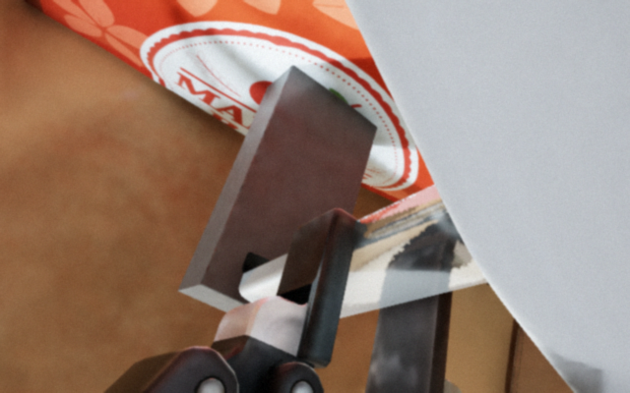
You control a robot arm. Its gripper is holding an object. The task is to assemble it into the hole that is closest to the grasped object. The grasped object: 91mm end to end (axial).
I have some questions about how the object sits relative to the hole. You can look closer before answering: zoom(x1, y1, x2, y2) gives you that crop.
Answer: zoom(140, 33, 500, 393)
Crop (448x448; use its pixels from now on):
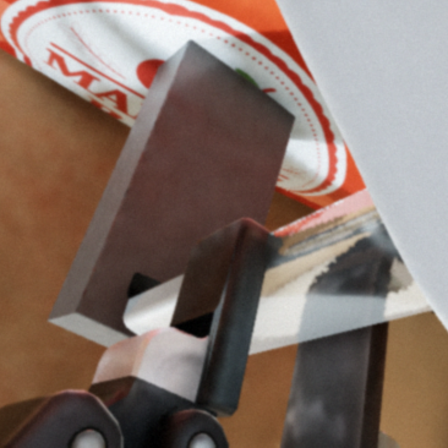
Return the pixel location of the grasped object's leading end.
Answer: (171, 333)
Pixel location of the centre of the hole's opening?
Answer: (173, 307)
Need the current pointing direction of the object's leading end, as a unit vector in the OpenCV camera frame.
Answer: [-0.58, 0.34, 0.74]
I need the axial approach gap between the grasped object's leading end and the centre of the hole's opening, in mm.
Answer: 14.5
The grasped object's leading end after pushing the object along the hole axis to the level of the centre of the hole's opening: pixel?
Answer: (147, 337)
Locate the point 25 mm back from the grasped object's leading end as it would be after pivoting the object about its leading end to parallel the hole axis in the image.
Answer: (221, 326)
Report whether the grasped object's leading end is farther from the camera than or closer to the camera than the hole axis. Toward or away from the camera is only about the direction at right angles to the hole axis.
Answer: closer
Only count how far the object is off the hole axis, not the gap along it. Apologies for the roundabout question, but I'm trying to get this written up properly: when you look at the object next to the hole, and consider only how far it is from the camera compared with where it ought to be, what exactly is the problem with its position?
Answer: It's too close to the camera
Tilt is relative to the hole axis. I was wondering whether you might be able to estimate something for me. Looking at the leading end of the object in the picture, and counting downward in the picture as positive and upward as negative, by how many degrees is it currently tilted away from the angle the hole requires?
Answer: +5°
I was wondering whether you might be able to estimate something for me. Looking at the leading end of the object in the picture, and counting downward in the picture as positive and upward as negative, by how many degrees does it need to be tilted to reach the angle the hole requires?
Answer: -5°
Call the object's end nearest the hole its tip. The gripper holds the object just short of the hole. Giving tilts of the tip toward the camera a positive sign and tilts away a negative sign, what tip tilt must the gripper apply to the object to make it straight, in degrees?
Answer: -4°
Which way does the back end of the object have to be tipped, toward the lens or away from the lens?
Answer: Toward the lens
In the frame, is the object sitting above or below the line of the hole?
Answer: Below
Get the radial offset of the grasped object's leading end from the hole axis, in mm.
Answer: 12.6
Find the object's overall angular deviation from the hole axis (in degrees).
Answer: 7
